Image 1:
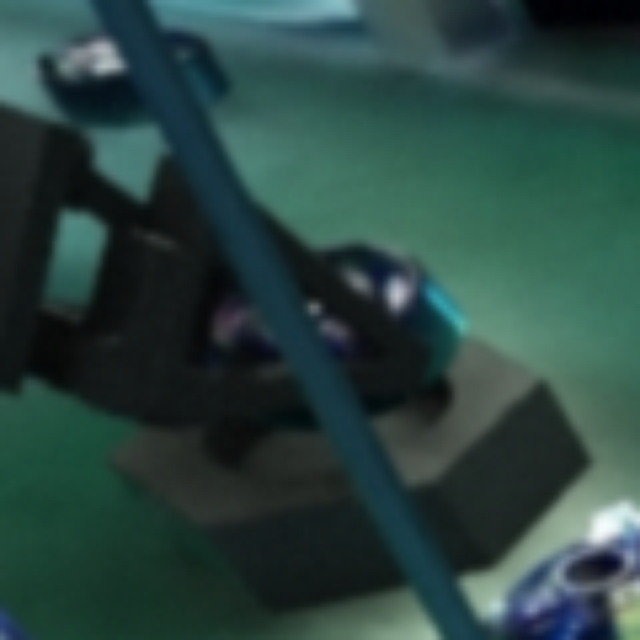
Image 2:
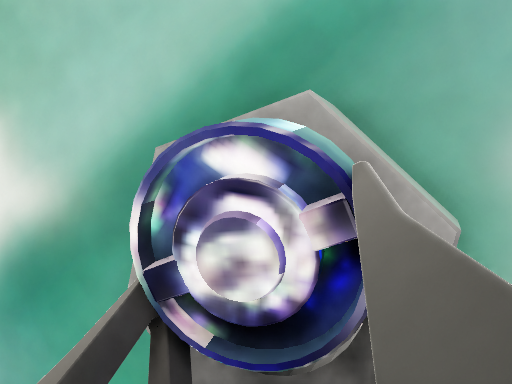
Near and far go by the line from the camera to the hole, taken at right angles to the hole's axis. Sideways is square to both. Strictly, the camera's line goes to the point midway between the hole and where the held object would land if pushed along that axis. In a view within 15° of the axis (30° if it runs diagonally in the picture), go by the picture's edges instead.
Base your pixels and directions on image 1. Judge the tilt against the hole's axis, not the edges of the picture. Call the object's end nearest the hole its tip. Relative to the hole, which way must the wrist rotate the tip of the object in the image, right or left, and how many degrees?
Left, 10.5 degrees

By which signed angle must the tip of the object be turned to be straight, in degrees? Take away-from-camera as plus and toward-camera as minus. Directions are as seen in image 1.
-4.1°

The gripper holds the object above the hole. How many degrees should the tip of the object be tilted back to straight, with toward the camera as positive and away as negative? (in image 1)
+4.1°

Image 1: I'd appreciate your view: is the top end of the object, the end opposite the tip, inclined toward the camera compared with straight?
Yes

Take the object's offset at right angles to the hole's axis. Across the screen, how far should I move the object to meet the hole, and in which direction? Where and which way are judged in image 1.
15 mm to the left

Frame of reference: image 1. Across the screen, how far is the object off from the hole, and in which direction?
15 mm to the right

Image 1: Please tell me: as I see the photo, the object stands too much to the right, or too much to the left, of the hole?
Too much to the right
